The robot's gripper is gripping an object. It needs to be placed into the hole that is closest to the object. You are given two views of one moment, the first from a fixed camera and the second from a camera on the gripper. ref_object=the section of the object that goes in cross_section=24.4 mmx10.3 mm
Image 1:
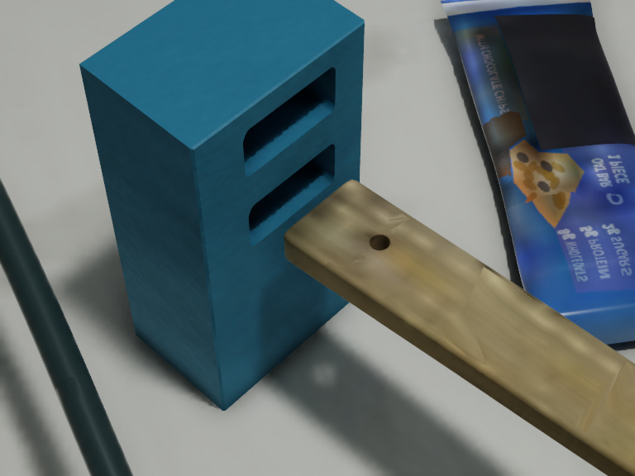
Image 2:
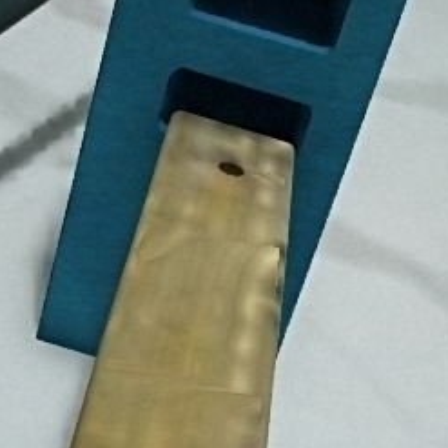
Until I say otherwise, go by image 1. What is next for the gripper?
Shift the object 2.1 mm toward the camera. Then push it straight in.
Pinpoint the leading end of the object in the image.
(316, 216)
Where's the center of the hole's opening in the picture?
(292, 194)
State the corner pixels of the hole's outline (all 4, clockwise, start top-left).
(247, 209), (334, 141), (334, 181), (250, 248)
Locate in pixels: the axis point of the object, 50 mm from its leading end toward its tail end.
(482, 333)
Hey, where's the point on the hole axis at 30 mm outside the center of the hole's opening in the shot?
(386, 265)
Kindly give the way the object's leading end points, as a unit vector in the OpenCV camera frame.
[-0.73, -0.52, 0.44]
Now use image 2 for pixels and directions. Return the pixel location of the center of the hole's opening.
(233, 118)
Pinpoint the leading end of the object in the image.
(228, 145)
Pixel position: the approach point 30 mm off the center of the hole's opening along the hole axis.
(214, 193)
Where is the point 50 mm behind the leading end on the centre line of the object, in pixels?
(197, 288)
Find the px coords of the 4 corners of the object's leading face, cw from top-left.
(175, 105), (295, 141), (280, 184), (162, 149)
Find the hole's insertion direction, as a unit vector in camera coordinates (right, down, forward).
[0.14, -0.42, 0.90]
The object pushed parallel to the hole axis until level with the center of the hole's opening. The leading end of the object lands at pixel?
(232, 128)
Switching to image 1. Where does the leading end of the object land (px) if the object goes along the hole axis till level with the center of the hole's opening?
(294, 199)
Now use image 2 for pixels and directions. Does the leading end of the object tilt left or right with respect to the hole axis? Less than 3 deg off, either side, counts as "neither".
neither
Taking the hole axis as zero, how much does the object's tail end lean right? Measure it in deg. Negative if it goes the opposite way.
1
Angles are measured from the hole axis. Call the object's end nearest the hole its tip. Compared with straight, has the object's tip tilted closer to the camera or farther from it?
Farther from the camera.
